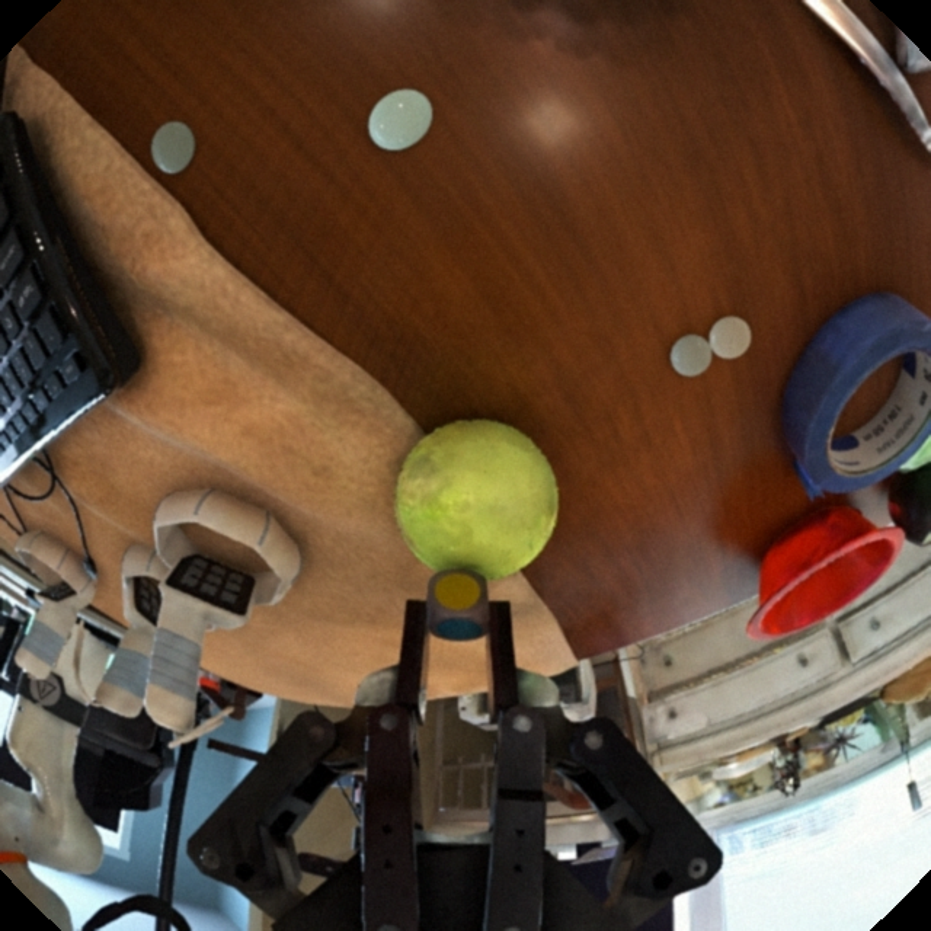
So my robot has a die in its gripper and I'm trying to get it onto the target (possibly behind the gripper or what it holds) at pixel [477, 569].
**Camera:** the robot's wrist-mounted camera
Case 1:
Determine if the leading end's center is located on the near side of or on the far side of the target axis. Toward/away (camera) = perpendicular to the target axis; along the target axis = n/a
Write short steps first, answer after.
Leading end at [458, 583], target at [477, 569]
Gap along the axis ≈ 3.0 mm
Pushed straight on, it lands at [458, 575]
Its miss has a component of 6.4 px to the far side
Scale that way ≈ 1.49 px/mm
Offset = 6.4 / 1.49 = 4.3 mm
=> far side

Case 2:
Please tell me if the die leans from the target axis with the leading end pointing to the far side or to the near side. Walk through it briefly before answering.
If it were straight, the die would be seen about 59° from end-on
It's seen about 56° from end-on
Its tail end leans 59 - 56 = 3° to the near side, so its leading end points to the far side
=> far side

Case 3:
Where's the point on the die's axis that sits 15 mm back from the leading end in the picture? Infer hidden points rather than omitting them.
[457, 619]

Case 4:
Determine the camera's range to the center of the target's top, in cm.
15.0 cm

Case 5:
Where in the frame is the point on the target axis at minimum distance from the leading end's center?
[477, 576]

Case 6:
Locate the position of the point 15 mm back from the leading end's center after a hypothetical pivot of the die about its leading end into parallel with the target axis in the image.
[457, 620]
